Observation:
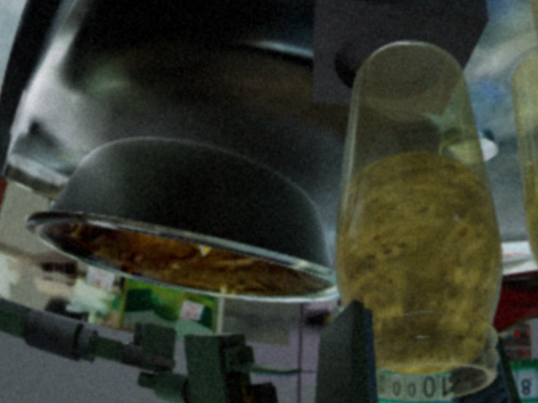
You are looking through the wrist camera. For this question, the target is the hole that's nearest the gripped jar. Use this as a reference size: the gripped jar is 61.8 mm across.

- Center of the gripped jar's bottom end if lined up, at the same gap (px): (387, 86)
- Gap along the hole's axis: 13 mm
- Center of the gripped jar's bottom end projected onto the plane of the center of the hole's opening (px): (410, 67)
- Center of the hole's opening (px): (388, 68)

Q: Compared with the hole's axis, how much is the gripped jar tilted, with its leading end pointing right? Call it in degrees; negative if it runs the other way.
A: -1
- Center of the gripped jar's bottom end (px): (409, 85)
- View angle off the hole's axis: 52 degrees
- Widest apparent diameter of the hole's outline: 109 px
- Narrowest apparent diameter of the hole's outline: 68 px

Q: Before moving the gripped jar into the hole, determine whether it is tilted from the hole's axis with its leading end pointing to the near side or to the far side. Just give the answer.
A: Far side

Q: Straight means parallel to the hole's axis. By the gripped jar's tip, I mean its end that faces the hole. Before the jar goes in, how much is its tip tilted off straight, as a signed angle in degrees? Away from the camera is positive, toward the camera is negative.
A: +20°
